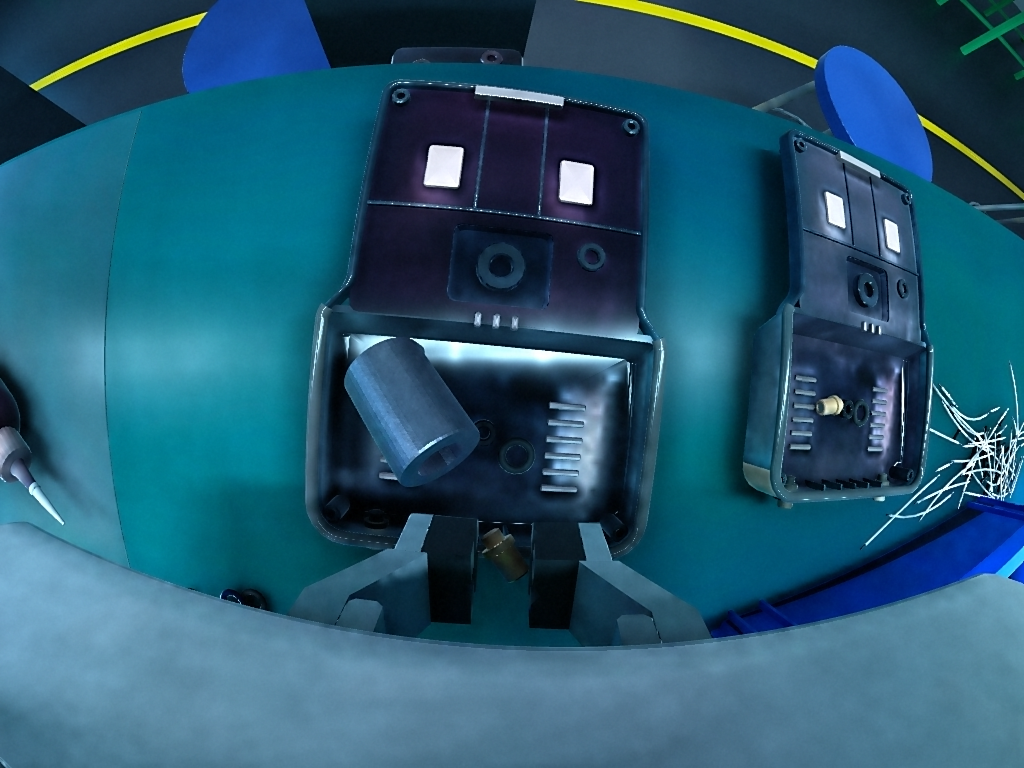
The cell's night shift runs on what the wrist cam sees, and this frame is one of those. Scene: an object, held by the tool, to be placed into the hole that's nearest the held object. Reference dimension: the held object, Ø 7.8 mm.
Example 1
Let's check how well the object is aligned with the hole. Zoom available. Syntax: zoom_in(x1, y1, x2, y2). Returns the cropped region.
zoom_in(340, 420, 550, 630)
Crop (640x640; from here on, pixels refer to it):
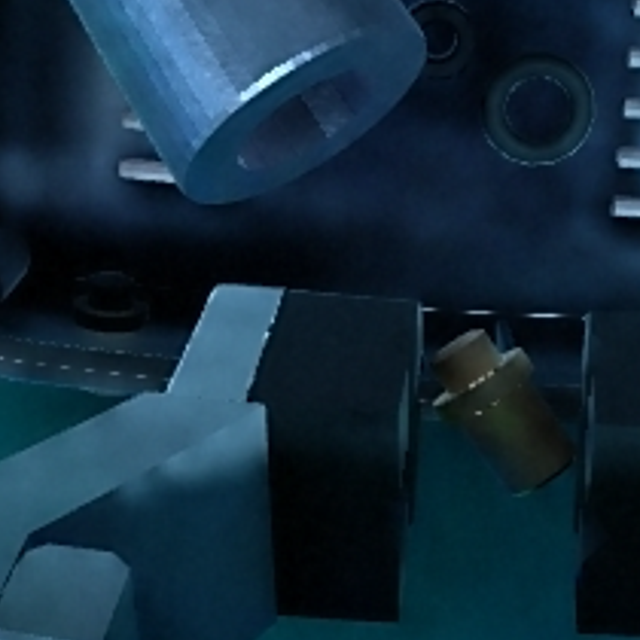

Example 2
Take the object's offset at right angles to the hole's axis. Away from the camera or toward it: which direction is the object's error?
Away from the camera.

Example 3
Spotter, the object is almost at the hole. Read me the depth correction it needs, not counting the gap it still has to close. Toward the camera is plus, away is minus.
+2 mm

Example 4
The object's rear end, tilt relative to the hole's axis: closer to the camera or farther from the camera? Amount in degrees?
farther, 14°

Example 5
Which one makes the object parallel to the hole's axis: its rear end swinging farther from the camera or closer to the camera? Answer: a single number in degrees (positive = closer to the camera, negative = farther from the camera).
14

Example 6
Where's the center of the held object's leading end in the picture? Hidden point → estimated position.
(453, 343)

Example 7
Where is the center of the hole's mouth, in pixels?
(308, 120)

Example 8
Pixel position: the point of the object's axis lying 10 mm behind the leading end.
(530, 454)

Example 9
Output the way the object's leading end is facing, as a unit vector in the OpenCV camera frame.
[-0.55, -0.82, 0.15]

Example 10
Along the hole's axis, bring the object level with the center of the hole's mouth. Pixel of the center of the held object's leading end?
(307, 129)

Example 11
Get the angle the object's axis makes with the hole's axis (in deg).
14°

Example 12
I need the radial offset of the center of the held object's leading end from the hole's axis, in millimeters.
2 mm
